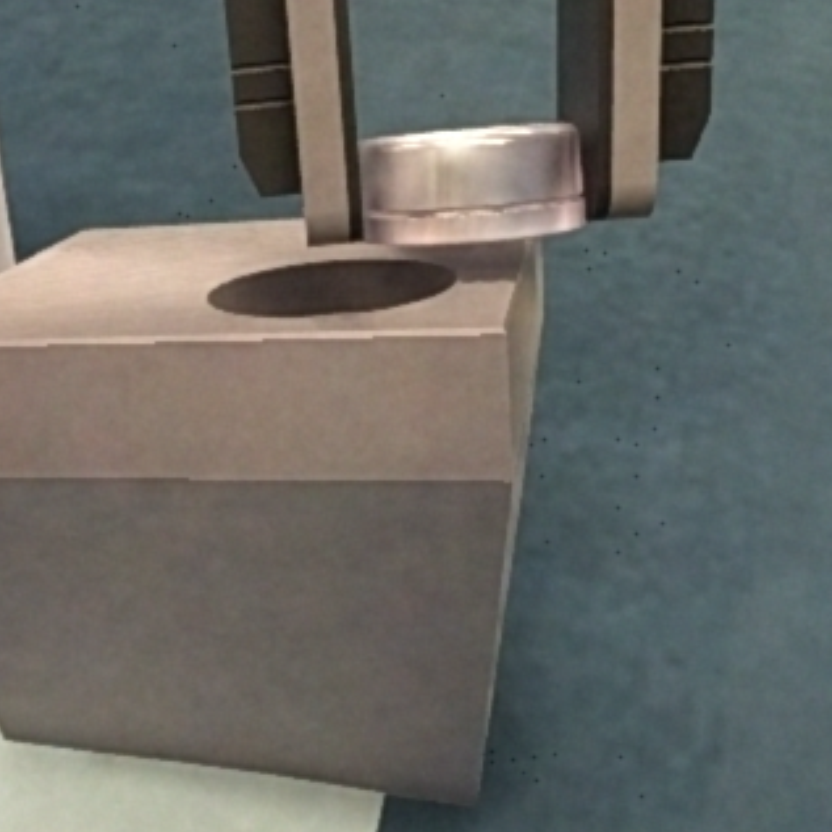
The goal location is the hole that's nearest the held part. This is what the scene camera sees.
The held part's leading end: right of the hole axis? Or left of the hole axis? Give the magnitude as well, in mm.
Right, 17.0 mm

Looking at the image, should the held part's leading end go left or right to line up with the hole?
Left

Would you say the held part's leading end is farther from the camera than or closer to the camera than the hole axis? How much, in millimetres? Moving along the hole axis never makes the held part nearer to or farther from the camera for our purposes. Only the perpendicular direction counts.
Farther, 5.7 mm

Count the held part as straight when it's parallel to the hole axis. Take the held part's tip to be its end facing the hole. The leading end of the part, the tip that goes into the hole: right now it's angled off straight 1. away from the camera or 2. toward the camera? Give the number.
2
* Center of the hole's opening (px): x=330, y=285
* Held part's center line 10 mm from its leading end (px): x=463, y=149
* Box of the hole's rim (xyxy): [206, 258, 457, 317]
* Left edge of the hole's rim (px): x=207, y=294
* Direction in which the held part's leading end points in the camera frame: [0.09, 0.98, 0.19]
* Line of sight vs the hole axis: 77°
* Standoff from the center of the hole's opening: 4.2 mm
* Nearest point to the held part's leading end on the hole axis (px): x=327, y=252
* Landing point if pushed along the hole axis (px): x=469, y=265
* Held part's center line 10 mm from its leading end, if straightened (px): x=464, y=150
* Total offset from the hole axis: 17.9 mm
